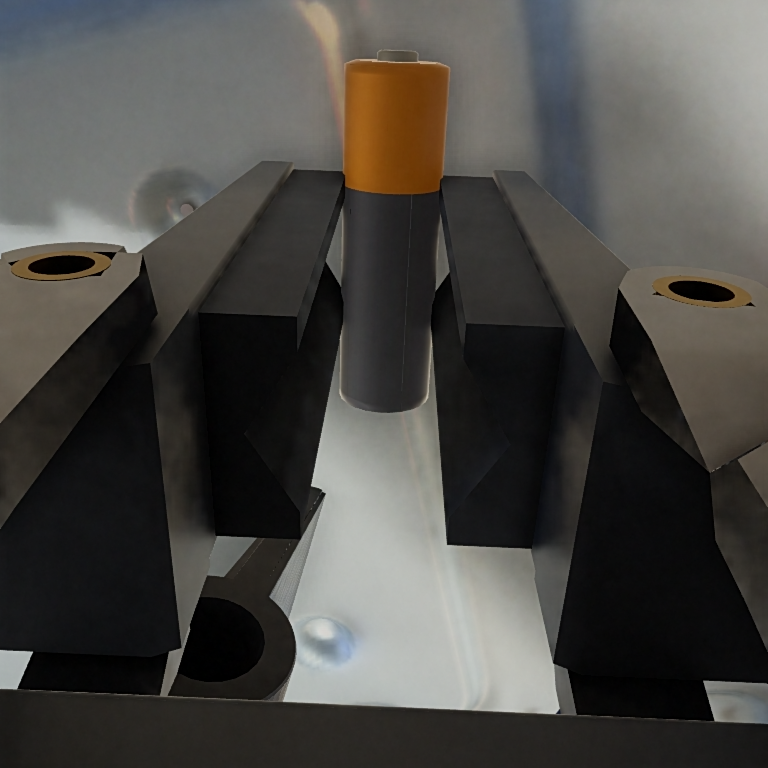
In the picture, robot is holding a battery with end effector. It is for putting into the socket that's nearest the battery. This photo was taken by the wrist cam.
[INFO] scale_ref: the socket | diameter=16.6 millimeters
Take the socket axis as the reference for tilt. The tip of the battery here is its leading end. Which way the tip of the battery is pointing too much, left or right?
It points too much to the right.

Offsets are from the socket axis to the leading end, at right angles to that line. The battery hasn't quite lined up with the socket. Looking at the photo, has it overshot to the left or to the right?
It has overshot to the right.

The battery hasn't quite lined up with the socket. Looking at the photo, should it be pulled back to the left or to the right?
It should be pulled back to the left.

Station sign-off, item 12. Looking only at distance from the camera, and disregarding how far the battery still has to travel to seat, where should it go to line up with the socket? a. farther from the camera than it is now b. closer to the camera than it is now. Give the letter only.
b

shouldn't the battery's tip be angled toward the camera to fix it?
no
